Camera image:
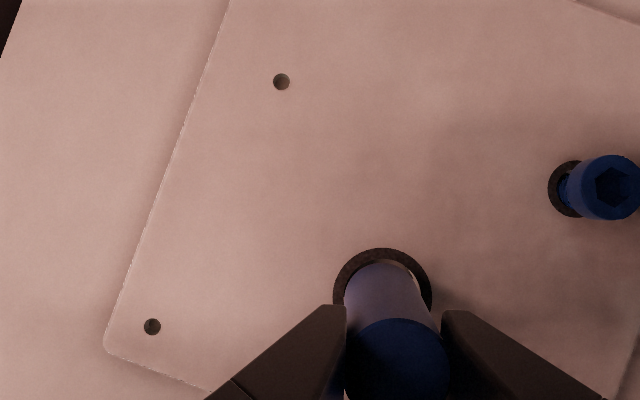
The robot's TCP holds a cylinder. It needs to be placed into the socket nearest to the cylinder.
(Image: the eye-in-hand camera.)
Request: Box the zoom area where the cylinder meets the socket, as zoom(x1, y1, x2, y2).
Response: zoom(290, 190, 460, 360)
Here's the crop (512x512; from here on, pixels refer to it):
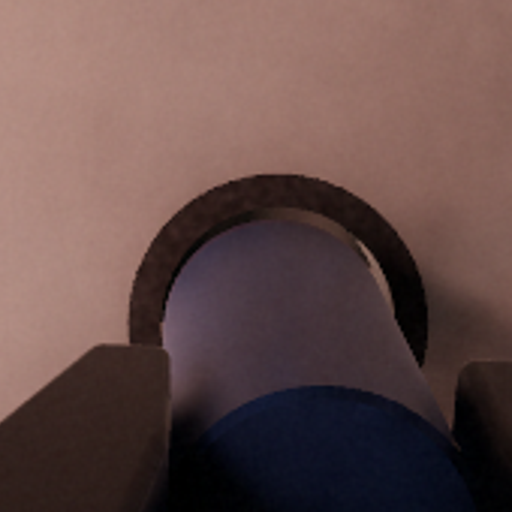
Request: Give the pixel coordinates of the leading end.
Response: (275, 328)
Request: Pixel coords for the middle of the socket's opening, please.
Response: (278, 324)
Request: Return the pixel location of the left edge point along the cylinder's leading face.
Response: (163, 327)
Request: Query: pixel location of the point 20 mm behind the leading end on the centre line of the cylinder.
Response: (291, 398)
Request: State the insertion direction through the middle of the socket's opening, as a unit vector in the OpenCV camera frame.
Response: [0.01, 0.02, 1.00]
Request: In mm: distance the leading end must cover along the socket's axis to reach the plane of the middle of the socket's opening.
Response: Hard to tell from nearly end-on: roughly 0 to 13 mm. A look from the side would settle it.
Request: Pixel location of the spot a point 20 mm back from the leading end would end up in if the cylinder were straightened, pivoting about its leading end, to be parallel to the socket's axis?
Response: (301, 370)
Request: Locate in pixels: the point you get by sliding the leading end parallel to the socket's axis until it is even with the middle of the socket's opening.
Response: (271, 322)
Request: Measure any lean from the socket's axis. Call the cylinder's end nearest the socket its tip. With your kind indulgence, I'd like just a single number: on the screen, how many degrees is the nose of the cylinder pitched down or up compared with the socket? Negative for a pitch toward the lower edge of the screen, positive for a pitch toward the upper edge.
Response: +5°
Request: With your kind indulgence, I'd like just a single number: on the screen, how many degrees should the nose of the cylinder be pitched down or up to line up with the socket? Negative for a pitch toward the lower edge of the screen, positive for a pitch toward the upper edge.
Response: -5°
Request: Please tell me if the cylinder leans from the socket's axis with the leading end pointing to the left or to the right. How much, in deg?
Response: 2 deg right
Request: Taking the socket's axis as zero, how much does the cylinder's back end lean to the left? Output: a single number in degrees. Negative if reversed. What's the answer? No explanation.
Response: 2
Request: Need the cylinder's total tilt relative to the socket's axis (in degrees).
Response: 5
